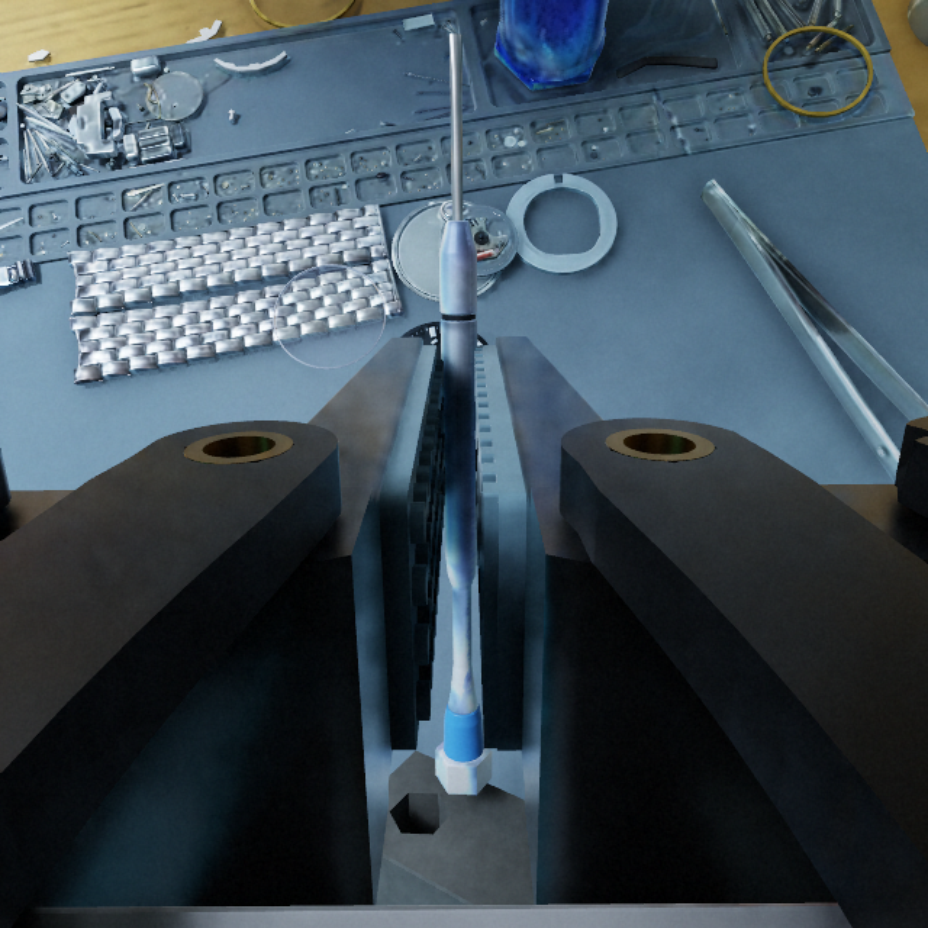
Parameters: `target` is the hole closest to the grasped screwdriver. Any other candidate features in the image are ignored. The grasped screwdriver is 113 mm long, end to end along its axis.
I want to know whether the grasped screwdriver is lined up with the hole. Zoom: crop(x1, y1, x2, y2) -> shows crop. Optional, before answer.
crop(270, 580, 570, 880)
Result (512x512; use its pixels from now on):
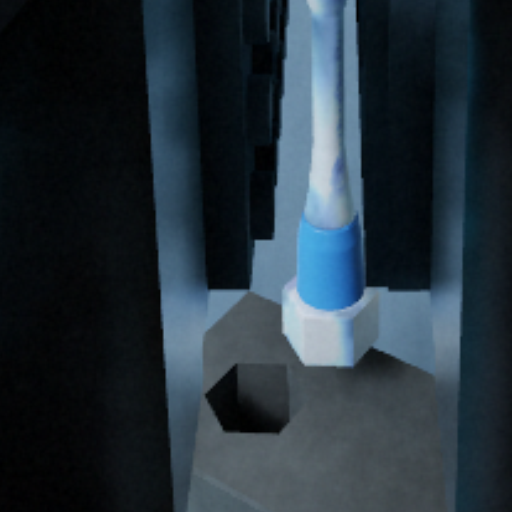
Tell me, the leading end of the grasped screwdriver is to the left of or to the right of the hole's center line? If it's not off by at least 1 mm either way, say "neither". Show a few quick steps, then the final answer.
Leading end at (331, 337), hole at (256, 397)
Gap along the axis ≈ 4.6 mm
Pushed straight in, it lands at (332, 374)
Its miss has a component of 76.4 px to the right
Scale that way ≈ 10.01 px/mm
Offset = 76.4 / 10.01 = 7.6 mm
Final answer: Right
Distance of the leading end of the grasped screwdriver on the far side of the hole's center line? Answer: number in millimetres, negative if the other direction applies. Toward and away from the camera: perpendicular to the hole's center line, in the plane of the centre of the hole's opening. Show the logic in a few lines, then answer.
Leading end at (331, 337), hole at (256, 397)
Gap along the axis ≈ 4.6 mm
Pushed straight in, it lands at (332, 374)
Its miss has a component of 18.3 px further from the camera
Scale that way ≈ 7.48 px/mm
Offset = 18.3 / 7.48 = 2.4 mm
Final answer: 2.4
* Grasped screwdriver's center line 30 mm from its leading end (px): (328, 72)
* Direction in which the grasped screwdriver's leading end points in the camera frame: [0.01, 0.95, 0.32]
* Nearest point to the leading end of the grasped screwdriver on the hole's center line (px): (254, 360)
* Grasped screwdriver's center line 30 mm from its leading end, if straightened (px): (324, 74)
